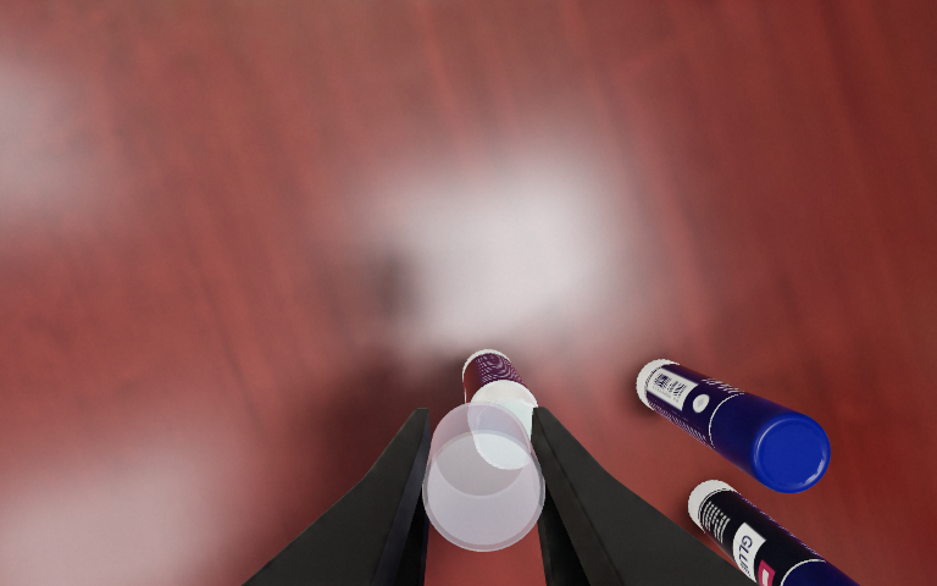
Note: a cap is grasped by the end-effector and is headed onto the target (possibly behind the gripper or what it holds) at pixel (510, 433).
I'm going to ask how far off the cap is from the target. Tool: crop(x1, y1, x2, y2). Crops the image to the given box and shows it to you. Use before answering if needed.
crop(370, 330, 580, 540)
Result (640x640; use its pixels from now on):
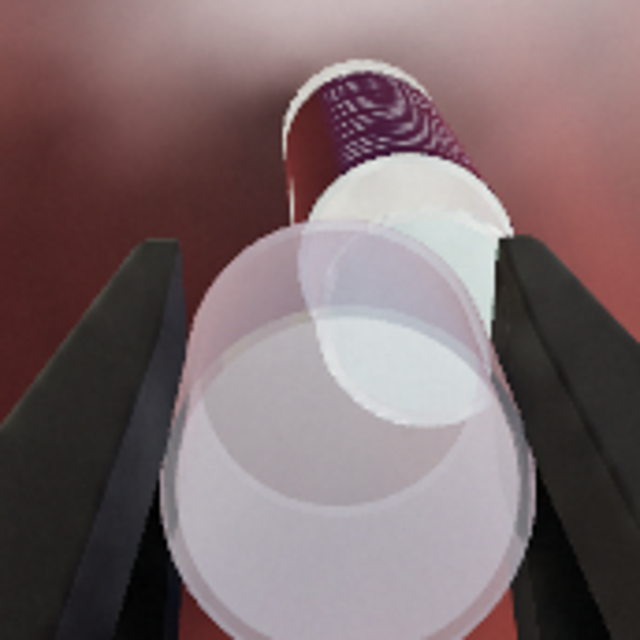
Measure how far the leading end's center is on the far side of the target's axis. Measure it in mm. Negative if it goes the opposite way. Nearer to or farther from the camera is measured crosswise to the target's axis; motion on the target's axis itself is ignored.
-7
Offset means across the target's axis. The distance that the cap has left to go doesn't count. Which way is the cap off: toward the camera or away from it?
Toward the camera, 7 mm.
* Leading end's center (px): [338, 368]
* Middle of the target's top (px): [428, 317]
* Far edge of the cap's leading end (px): [378, 512]
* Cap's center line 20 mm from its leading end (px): [346, 466]
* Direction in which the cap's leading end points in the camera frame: [0.00, -0.03, 1.00]
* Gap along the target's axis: 26 mm
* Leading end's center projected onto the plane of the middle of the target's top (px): [322, 275]
